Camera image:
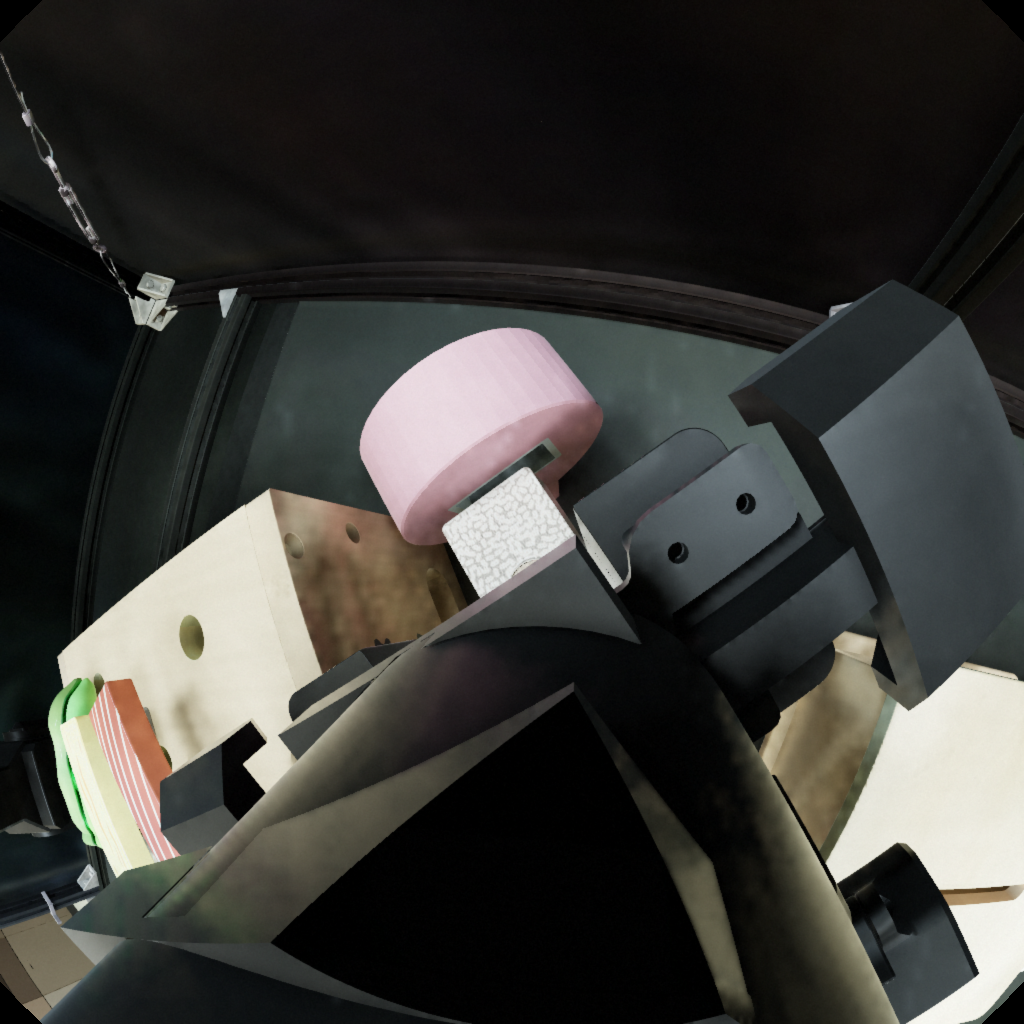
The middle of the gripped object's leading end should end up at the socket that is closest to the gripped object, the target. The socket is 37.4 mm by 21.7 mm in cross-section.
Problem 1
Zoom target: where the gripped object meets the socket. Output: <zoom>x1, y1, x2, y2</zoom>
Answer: <zoom>340, 320, 630, 610</zoom>
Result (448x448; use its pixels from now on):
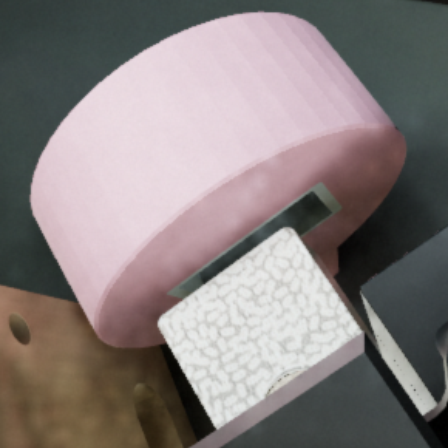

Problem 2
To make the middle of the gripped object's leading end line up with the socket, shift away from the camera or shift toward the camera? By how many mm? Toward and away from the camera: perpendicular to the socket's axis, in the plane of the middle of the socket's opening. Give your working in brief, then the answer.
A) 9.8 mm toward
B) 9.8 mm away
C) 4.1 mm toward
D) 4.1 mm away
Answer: Leading end at [237, 282], socket at [258, 248]
Gap along the axis ≈ 5.4 mm
Pushed straight in, it lands at [225, 263]
Its miss has a component of 5.7 px toward the camera
Scale that way ≈ 1.39 px/mm
Offset = 5.7 / 1.39 = 4.1 mm
Final answer: D

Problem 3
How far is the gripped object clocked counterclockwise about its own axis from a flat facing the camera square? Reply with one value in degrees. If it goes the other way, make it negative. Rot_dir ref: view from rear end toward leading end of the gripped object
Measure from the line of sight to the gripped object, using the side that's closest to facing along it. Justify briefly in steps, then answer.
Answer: Across its leading end, its midline runs from [174, 327] to [302, 236]
Square to the camera, that would run from [169, 324] to [304, 241]
So it's rolled about 10° counterclockwise
Final answer: 10

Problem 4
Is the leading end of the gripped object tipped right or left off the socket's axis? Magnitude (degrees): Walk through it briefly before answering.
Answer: Leading end at [237, 282]
20 mm back along its center line: [281, 354]
If it were straight, that would be at [283, 355]
The difference has a component of 1.0 px left
At about 4.56 px/mm, that's 1.0 / 4.56 = 0.2 mm
Its rear end leans asin(0.2 / 20) = 1° that way, so its leading end points right
Final answer: Right, 1 deg

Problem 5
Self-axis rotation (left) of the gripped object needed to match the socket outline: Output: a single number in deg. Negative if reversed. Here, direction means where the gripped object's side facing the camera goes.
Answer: 1

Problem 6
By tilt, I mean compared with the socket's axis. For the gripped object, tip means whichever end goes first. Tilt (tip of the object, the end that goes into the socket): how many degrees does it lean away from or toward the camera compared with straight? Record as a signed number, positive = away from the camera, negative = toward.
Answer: 5°

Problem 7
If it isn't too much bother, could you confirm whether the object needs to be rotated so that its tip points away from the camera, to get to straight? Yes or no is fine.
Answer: No

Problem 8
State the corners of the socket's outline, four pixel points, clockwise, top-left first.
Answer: [178, 287], [313, 189], [332, 213], [211, 299]

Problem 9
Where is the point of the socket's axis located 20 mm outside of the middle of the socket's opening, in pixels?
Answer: [304, 318]

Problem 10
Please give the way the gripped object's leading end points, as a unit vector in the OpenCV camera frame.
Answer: [-0.50, -0.79, 0.35]

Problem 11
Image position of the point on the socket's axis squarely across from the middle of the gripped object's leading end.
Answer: [270, 267]

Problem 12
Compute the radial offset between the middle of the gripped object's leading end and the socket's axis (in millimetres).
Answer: 9.4 mm

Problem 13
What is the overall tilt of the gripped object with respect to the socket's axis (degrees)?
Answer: 6 deg
